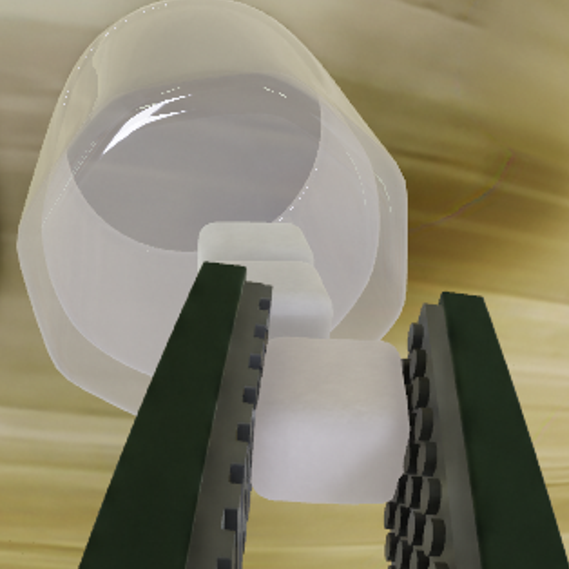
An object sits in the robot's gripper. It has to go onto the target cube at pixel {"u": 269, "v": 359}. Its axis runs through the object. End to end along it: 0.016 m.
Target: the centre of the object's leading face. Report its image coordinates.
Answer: (329, 374)
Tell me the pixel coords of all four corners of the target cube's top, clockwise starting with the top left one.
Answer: (211, 306), (335, 306), (320, 405), (207, 409)
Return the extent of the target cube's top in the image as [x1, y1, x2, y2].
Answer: [207, 306, 335, 409]
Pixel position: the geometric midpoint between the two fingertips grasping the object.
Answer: (330, 378)
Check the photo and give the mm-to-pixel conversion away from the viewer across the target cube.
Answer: 6.6
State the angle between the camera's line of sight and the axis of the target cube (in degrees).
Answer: 36
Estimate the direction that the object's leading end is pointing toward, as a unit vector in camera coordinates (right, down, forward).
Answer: [-0.02, -0.55, 0.84]
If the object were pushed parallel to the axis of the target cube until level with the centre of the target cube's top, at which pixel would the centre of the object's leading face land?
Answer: (320, 352)
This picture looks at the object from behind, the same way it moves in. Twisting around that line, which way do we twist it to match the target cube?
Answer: Clockwise.
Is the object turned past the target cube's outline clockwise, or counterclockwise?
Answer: counterclockwise
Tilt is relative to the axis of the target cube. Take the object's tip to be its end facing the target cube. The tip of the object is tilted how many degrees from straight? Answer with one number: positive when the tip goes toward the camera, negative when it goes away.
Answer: -4°
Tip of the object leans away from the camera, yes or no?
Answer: Yes
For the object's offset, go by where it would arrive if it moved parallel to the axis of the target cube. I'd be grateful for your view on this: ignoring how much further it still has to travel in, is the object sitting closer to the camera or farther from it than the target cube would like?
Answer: farther
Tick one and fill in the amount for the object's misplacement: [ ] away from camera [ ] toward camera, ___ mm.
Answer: Away from camera, 1.6 mm
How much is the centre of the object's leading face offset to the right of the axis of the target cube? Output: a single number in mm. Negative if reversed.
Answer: 6.3
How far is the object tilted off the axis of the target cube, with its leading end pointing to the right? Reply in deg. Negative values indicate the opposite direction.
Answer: 14
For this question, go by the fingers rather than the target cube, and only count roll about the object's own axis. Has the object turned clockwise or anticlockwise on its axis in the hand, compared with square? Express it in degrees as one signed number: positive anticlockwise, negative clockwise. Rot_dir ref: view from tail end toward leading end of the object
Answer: 5
